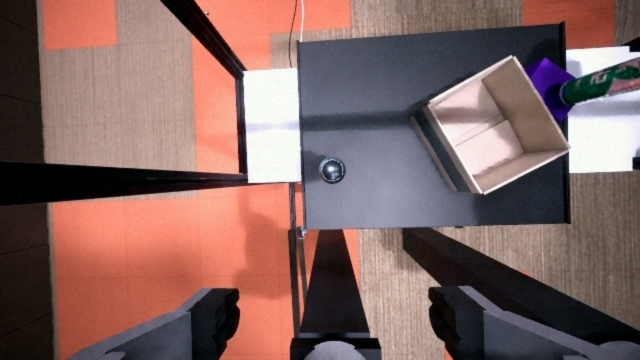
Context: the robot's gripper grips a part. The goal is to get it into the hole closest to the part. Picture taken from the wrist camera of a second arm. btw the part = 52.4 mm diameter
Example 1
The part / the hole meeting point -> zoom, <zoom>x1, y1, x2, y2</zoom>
<zoom>490, 40, 640, 190</zoom>
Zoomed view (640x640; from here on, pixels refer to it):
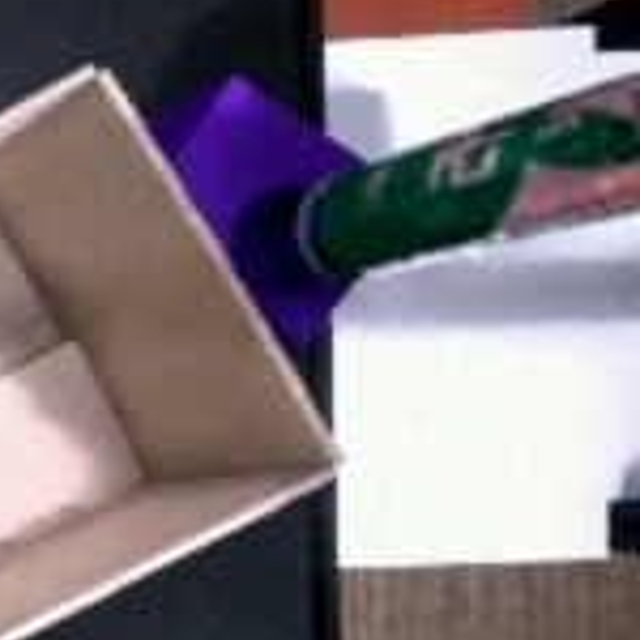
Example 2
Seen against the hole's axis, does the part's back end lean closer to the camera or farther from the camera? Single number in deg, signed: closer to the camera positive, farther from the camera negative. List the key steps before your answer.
Leading end at [342, 228]
50 mm back along its center line: [504, 181]
If it were straight, that would be at [489, 176]
The difference has a component of 14.6 px farther from the camera
At about 2.56 px/mm, that's 14.6 / 2.56 = 5.7 mm
Its back end leans asin(5.7 / 50) = 7° that way, so its leading end points closer to the camera
Answer: -7
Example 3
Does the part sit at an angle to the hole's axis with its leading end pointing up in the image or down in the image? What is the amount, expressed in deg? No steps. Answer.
Up, 5 degrees
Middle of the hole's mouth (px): [288, 241]
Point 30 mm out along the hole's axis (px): [362, 215]
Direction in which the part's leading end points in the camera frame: [-0.09, -0.05, 0.99]
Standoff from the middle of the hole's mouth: 23.6 mm
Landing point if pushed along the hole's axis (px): [285, 248]
